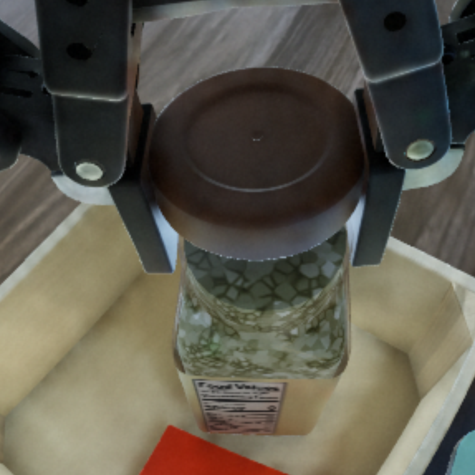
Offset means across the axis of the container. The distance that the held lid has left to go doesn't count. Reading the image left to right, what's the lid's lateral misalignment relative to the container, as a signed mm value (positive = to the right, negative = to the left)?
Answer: -1.2 mm
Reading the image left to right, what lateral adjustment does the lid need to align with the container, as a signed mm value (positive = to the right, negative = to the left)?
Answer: +1.2 mm
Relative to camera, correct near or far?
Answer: Near
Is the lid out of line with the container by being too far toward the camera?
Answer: No
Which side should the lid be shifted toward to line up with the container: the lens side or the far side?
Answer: the lens side
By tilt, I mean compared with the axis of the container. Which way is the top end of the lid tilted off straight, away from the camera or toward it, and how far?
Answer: Away from the camera, 4 degrees
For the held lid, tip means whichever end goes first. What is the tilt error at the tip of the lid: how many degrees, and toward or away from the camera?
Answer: 4° toward the camera
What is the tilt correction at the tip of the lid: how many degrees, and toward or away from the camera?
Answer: 4° away from the camera
